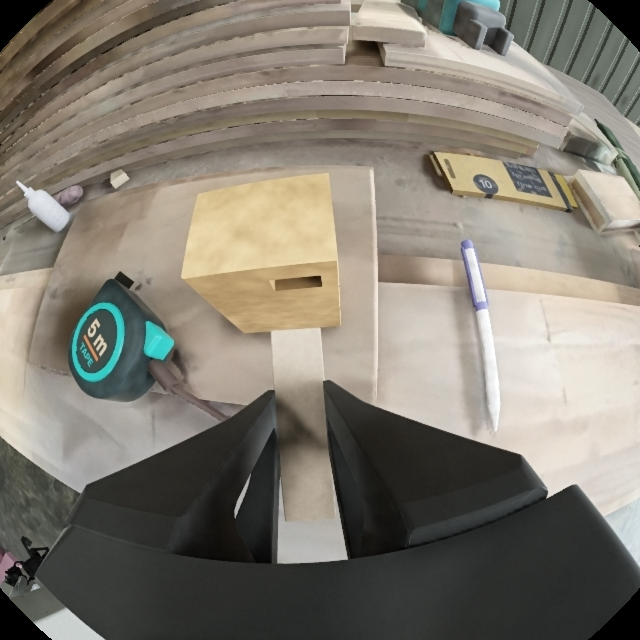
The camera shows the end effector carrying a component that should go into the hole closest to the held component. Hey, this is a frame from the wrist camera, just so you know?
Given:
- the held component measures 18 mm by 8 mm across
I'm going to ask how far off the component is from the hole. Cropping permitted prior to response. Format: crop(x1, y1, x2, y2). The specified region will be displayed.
crop(120, 130, 440, 450)
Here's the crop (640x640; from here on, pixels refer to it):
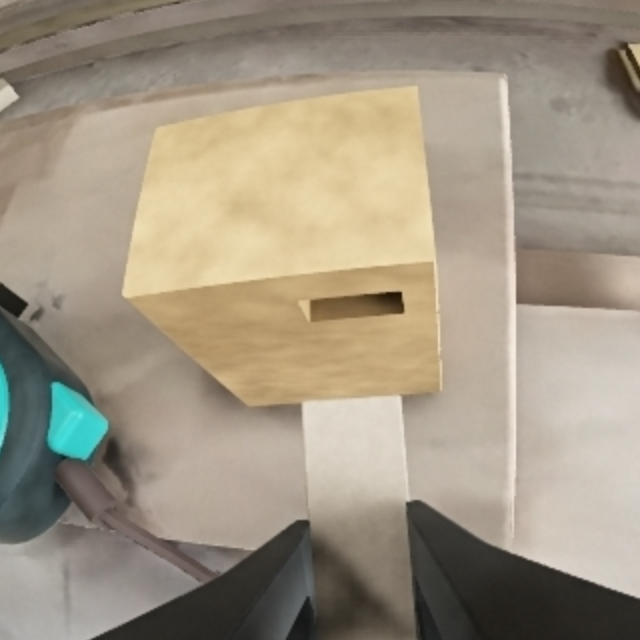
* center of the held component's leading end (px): (351, 402)
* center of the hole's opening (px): (352, 307)
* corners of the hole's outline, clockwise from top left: (297, 300), (401, 290), (405, 313), (309, 322)
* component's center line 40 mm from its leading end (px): (367, 620)
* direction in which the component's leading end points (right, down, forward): [-0.08, -0.96, 0.28]
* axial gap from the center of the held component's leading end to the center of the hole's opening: 20 mm
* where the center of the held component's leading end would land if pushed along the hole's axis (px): (348, 307)
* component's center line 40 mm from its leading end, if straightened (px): (361, 621)
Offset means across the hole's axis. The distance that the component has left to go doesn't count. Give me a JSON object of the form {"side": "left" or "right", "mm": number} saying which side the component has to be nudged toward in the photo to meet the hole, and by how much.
{"side": "right", "mm": 1}
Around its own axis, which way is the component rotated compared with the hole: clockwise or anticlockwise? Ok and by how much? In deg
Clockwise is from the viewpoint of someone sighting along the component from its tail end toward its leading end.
clockwise, 7.3°
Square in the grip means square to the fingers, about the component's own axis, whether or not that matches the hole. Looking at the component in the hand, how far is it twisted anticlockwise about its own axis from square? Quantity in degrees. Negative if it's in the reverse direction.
-1.2
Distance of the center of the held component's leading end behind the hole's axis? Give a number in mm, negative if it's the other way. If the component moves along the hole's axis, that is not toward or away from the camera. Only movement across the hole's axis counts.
0
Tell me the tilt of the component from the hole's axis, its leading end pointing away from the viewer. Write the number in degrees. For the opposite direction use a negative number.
-2.4
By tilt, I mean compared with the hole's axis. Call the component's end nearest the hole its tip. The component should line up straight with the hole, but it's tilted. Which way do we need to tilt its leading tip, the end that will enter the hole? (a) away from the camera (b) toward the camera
a
